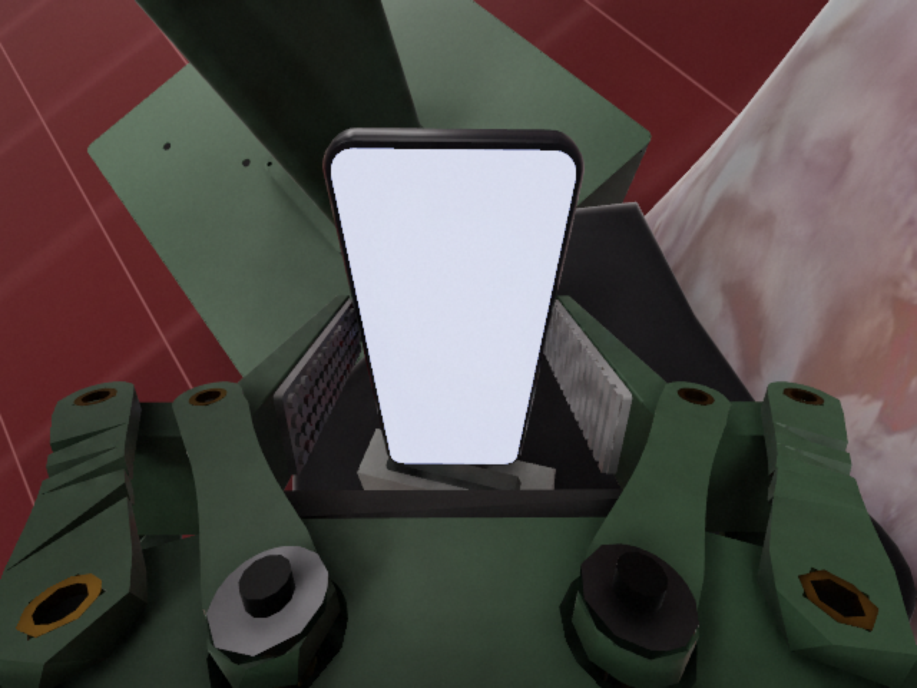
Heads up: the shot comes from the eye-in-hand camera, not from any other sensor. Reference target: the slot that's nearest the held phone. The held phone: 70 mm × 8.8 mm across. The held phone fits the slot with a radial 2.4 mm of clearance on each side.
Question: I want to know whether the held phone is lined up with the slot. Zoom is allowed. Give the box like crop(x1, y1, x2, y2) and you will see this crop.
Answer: crop(150, 50, 710, 610)
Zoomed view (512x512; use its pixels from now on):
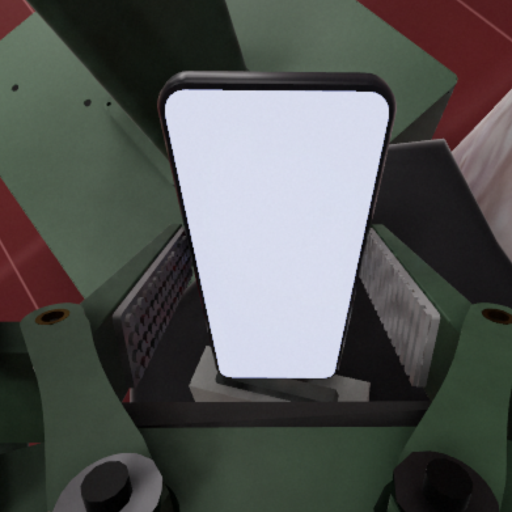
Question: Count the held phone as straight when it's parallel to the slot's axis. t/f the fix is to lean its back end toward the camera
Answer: true
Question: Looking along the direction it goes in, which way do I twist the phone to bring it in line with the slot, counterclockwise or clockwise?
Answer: Twist it 13.5° clockwise.
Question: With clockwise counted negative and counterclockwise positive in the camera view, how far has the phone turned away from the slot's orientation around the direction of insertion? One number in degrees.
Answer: +13.5°
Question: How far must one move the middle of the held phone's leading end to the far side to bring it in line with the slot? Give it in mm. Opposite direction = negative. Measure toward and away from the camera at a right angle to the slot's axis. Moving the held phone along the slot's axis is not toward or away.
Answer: -4
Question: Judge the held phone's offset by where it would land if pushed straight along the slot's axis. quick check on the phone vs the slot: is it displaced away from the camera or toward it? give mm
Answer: away from the camera, 4 mm
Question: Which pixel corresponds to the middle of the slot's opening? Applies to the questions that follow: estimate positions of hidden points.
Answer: (276, 386)
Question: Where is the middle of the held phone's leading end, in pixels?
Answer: (277, 373)
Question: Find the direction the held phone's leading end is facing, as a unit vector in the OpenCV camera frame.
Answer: [-0.01, 0.72, 0.70]
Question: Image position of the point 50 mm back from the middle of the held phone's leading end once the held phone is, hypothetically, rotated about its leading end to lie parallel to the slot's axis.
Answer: (276, 326)
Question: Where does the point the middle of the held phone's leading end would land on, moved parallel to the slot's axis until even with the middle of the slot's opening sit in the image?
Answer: (277, 380)
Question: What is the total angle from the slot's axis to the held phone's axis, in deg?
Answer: 3.0°
